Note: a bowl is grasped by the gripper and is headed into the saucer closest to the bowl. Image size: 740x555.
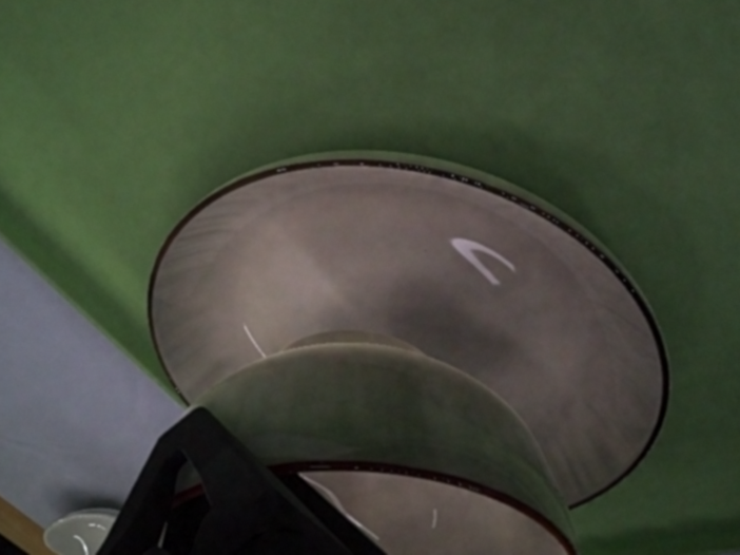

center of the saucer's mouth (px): x=388, y=381
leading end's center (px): x=353, y=389
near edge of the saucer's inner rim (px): x=449, y=179
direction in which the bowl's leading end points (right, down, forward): [0.06, -0.65, 0.76]
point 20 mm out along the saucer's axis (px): x=376, y=427
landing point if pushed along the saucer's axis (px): x=364, y=353
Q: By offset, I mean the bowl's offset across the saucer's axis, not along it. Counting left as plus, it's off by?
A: 11 mm
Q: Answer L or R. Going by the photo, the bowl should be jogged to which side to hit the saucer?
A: R
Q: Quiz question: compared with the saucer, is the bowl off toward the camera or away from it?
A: Toward it
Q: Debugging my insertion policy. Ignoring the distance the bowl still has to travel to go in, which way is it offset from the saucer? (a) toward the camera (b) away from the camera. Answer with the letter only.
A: a
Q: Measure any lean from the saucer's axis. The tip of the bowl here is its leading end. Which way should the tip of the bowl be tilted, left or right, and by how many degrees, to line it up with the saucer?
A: Right, 11 degrees
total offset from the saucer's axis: 15 mm
